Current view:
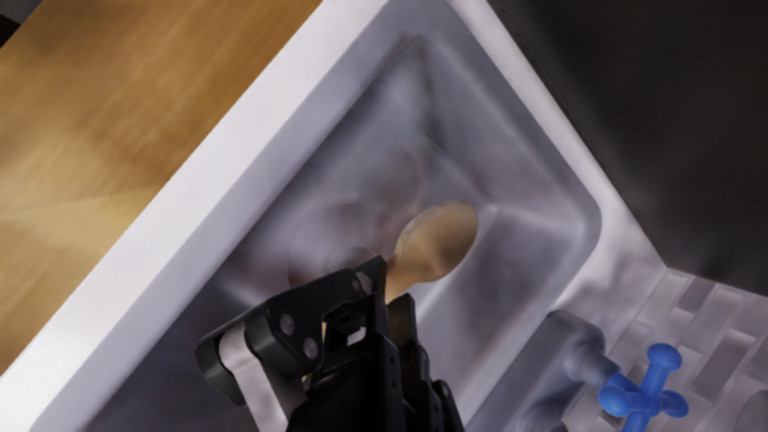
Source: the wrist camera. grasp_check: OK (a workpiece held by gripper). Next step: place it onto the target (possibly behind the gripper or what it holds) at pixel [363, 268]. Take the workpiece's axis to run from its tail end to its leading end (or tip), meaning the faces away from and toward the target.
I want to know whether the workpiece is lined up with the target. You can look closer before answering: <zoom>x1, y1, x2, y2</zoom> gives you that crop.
<zoom>190, 50, 550, 410</zoom>
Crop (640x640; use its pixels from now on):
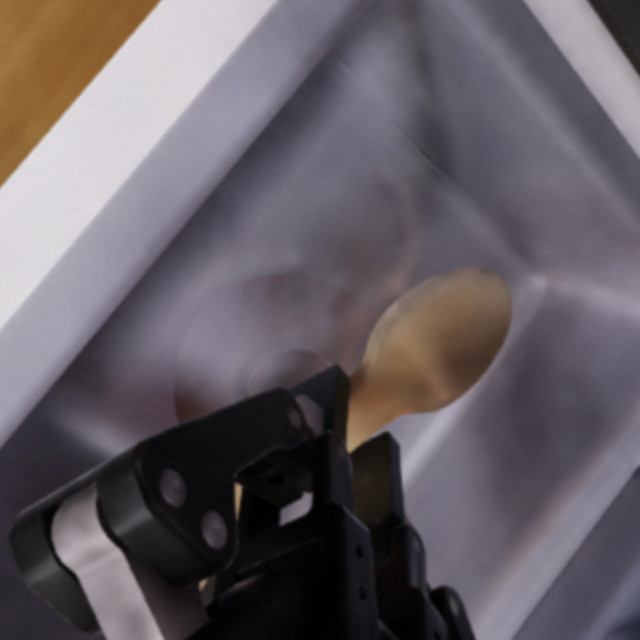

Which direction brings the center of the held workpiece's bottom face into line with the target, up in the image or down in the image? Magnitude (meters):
down, 0.0012 m

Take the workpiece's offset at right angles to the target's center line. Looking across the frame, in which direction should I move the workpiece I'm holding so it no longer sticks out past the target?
To the right.

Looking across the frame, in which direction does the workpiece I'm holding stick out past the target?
To the left.

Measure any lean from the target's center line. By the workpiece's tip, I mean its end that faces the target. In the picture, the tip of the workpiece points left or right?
right

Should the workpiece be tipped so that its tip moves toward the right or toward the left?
Its tip should move toward the left.

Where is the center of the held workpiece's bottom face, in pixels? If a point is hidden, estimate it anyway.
x=322, y=421

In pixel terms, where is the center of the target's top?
x=307, y=388

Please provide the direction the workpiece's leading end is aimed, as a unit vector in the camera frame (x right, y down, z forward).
[-0.31, -0.19, 0.93]

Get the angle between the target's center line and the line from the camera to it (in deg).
26 degrees

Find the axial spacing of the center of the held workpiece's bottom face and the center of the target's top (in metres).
0.0344 m

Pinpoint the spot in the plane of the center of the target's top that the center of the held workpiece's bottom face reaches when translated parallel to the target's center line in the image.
x=296, y=386

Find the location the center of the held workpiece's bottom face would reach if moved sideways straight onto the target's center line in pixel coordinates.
x=335, y=422
